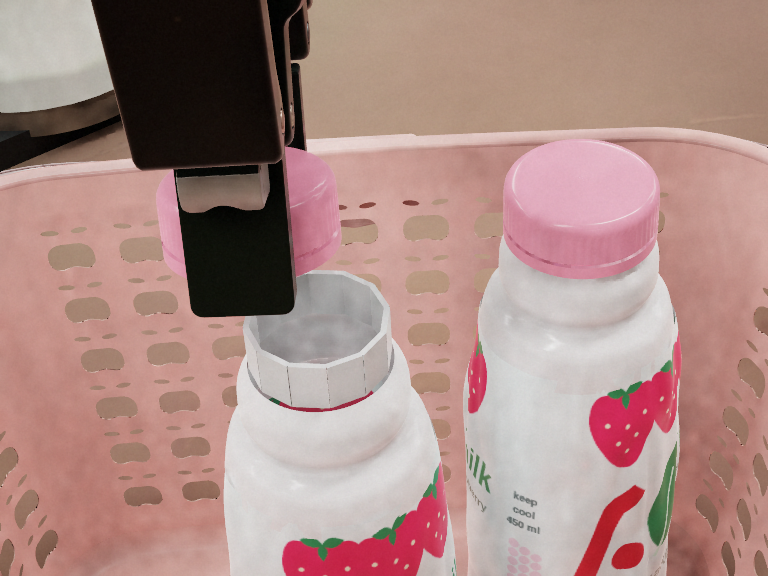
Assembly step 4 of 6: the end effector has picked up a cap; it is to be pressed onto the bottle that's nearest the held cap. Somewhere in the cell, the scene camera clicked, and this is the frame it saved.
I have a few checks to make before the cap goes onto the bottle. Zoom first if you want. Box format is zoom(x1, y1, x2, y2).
zoom(100, 90, 510, 500)
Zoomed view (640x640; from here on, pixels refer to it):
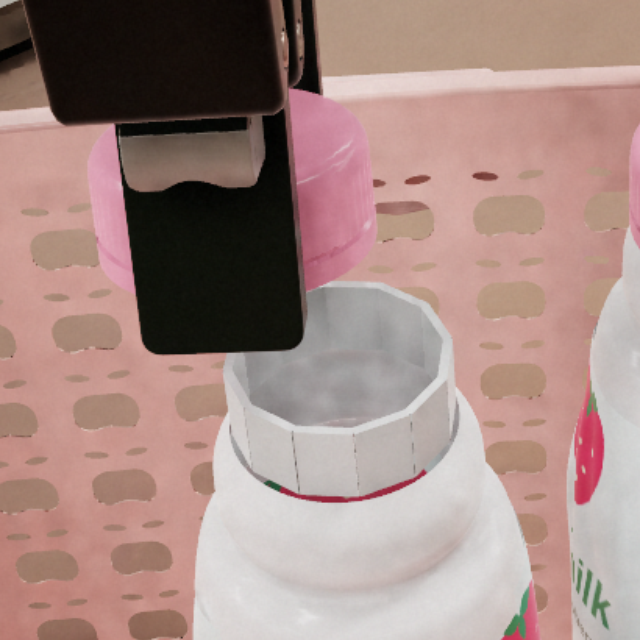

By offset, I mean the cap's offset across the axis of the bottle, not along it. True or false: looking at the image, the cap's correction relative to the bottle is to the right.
True

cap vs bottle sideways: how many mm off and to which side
12.4 mm, left

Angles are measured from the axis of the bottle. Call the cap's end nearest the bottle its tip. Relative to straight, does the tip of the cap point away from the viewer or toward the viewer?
toward

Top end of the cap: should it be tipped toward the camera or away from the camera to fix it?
toward

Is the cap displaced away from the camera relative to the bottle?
Yes

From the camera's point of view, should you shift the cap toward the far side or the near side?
The near side
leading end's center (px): (238, 239)
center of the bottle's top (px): (337, 353)
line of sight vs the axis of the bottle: 48.5°
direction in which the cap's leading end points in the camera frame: [0.06, 0.87, 0.48]
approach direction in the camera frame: [0.05, 0.76, 0.65]
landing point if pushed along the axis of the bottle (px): (253, 346)
